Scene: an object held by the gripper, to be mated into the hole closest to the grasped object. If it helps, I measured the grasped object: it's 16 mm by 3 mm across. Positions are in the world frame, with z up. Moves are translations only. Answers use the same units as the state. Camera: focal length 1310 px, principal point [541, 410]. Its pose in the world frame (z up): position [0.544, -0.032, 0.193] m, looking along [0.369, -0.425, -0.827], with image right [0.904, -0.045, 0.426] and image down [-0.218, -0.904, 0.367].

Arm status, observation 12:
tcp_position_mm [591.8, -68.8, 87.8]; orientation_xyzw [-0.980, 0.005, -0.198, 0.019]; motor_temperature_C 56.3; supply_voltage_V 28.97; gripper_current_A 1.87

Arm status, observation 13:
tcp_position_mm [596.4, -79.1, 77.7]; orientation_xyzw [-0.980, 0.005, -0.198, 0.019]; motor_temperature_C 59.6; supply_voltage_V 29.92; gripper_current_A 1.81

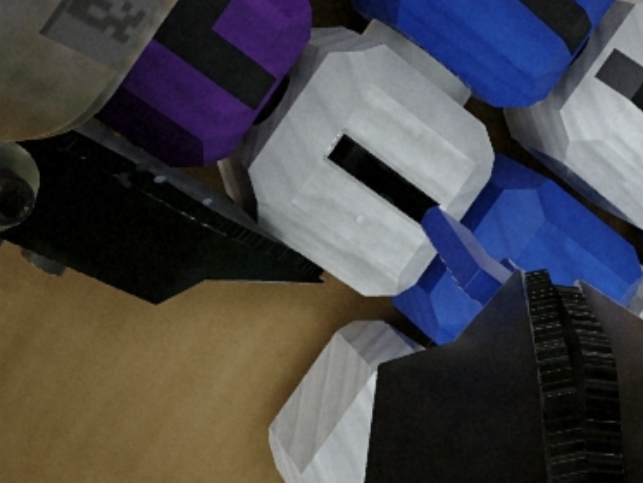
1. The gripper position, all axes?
[596.4, -79.1, 77.7]
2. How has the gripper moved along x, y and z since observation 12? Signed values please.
[4.6, -10.3, -10.1]
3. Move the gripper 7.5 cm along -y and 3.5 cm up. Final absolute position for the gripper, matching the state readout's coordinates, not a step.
[596.4, -154.1, 112.7]
